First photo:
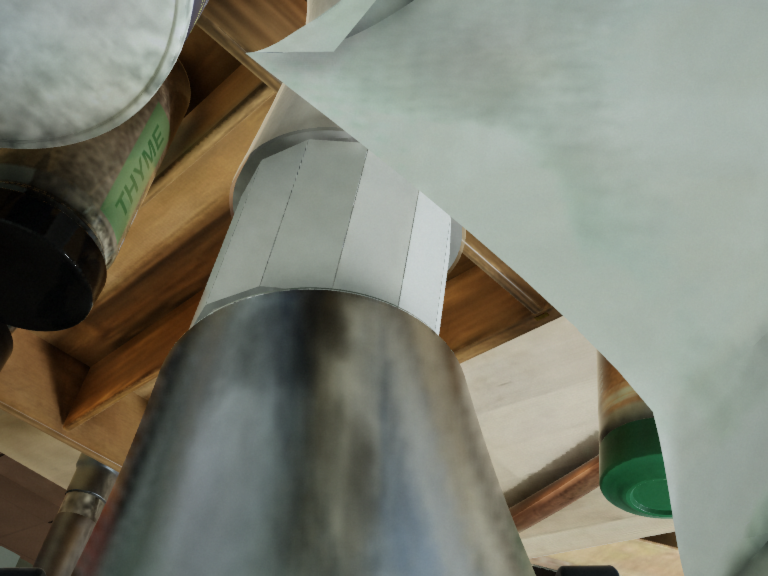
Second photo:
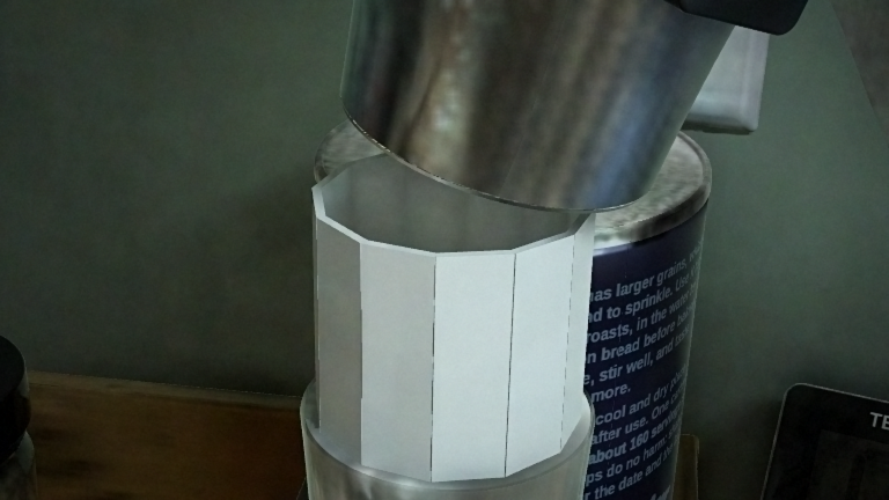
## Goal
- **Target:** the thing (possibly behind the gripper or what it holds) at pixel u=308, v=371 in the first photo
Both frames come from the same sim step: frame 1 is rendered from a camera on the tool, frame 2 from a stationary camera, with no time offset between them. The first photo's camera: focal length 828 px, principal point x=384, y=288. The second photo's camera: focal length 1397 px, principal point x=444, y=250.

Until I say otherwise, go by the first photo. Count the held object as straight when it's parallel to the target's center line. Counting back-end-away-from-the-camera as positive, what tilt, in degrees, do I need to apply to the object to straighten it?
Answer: 12 degrees
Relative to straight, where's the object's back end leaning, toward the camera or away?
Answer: It's leaning toward the camera.
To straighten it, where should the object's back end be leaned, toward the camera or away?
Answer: It should be leaned away from the camera.
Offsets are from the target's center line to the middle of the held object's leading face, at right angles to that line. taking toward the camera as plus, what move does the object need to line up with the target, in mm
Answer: -6.0 mm
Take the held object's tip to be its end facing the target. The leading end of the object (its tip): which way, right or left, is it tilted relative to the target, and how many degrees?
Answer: Left, 9°
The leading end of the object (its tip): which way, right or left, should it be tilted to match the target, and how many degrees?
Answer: Right, 9°
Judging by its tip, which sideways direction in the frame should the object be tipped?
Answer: Right
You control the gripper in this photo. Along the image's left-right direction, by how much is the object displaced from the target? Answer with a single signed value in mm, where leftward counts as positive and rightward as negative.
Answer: -2.2 mm
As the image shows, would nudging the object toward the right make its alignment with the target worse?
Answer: Yes
